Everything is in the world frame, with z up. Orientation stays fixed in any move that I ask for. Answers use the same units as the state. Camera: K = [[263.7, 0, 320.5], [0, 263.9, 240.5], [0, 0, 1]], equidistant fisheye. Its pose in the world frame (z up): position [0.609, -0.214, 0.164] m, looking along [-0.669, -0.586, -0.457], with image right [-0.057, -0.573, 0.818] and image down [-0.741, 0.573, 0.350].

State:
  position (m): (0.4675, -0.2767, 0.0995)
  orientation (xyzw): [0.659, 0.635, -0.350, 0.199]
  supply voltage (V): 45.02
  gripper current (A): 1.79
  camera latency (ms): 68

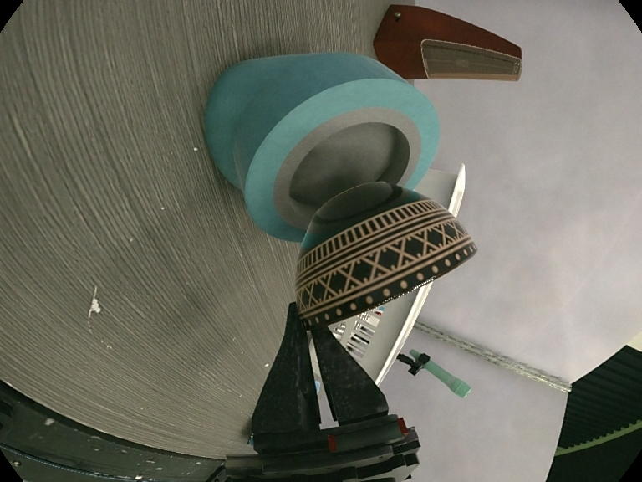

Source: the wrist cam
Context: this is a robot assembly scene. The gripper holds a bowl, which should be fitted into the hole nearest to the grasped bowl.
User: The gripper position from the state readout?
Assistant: (0.4675, -0.2767, 0.0995)

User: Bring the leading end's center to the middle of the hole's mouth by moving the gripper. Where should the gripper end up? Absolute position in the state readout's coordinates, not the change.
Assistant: (0.4827, -0.2816, 0.0981)
